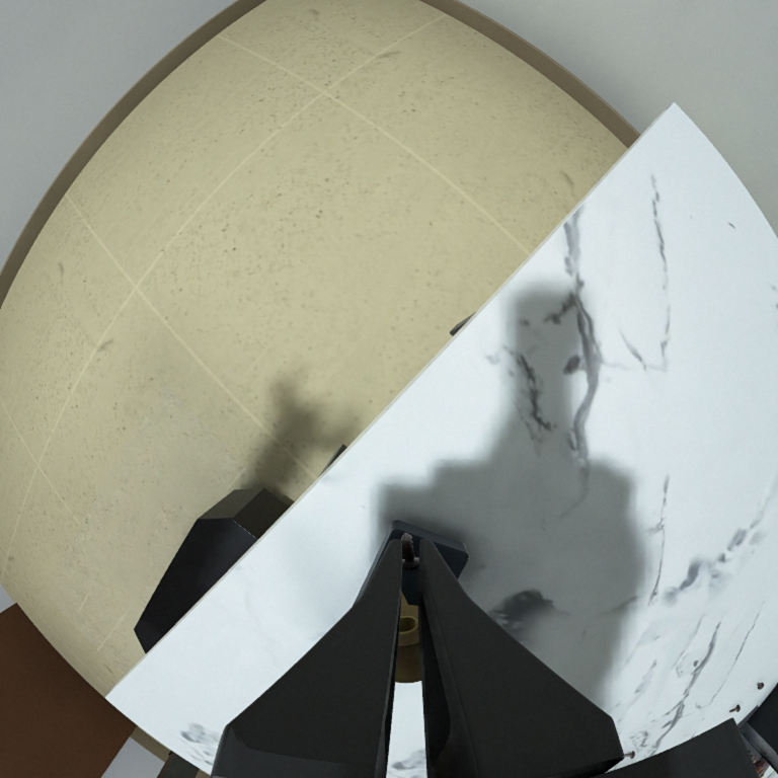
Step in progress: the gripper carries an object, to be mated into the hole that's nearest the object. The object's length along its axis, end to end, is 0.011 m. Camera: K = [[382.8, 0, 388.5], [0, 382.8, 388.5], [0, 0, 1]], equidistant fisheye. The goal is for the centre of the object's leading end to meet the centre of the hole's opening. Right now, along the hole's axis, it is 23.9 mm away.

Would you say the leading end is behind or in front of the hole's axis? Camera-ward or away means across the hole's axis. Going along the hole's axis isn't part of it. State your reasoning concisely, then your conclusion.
Leading end at (411, 568), hole at (403, 624)
Gap along the axis ≈ 23.9 mm
Pushed straight in, it lands at (419, 630)
Its miss has a component of 7.8 px toward the viewer
Scale that way ≈ 1.86 px/mm
Offset = 7.8 / 1.86 = 4.2 mm
Answer: In front
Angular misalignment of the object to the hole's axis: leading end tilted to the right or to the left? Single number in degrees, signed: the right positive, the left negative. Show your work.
Leading end at (411, 568)
10 mm back along its center line: (406, 537)
If it were straight, that would be at (407, 538)
The difference has a component of 0.4 px to the left
At about 3.57 px/mm, that's 0.4 / 3.57 = 0.1 mm
Its rear end leans asin(0.1 / 10) = 1° that way, so its leading end points to the right
Answer: 1
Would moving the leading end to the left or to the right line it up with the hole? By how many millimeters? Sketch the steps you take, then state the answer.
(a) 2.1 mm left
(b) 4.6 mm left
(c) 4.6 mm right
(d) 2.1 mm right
Leading end at (411, 568), hole at (403, 624)
Gap along the axis ≈ 23.9 mm
Pushed straight in, it lands at (419, 630)
Its miss has a component of 14.6 px to the right
Scale that way ≈ 3.16 px/mm
Offset = 14.6 / 3.16 = 4.6 mm
Answer: b
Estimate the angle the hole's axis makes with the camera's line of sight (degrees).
52°
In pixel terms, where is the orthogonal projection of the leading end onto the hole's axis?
(394, 563)
